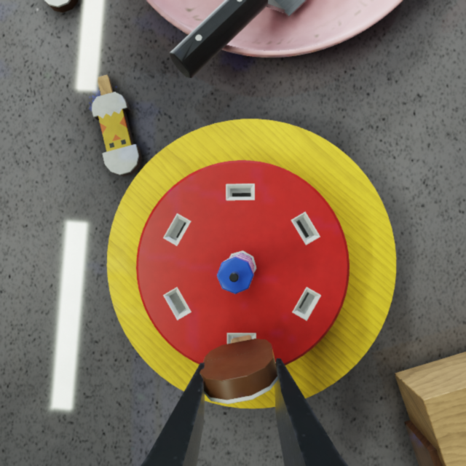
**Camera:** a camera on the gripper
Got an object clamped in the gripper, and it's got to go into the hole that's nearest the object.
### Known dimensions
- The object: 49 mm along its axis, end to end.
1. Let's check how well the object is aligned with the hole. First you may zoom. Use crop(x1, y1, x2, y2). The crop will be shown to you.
crop(190, 300, 290, 400)
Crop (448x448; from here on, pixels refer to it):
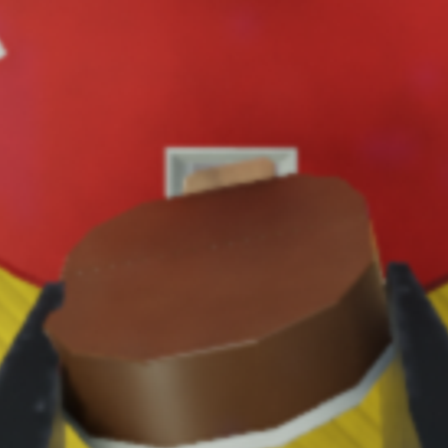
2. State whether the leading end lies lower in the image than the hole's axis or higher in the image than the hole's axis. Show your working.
Leading end at [232, 169], hole at [231, 186]
Gap along the axis ≈ 11.1 mm
Pushed straight in, it lands at [236, 143]
Its miss has a component of 43.1 px toward the top of the picture
Scale that way ≈ 9.44 px/mm
Offset = 43.1 / 9.44 = 4.6 mm
Answer: Higher
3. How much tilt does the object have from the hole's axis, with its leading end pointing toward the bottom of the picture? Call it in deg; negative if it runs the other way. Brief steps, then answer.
Leading end at [232, 169]
30 mm back along its center line: [222, 293]
If it were straight, that would be at [221, 263]
The difference has a component of 30.7 px toward the bottom of the picture
At about 12.37 px/mm, that's 30.7 / 12.37 = 2.5 mm
Its rear end leans asin(2.5 / 30) = 5° that way, so its leading end points toward the top of the picture
Answer: -5
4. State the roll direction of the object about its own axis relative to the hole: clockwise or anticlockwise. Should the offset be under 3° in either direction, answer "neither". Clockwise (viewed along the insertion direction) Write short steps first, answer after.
Across its leading end, its midline runs from [193, 177] to [272, 161]
Matched to the hole, that would run from [193, 169] to [272, 169]
So it's rolled about 12° anticlockwise
Answer: Anticlockwise
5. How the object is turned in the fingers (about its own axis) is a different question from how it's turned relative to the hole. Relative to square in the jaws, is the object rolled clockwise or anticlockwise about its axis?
Anticlockwise
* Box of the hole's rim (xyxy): [175, 158, 287, 214]
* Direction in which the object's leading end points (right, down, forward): [0.05, -0.05, 1.00]
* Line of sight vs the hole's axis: 15°
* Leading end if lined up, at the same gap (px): [227, 215]
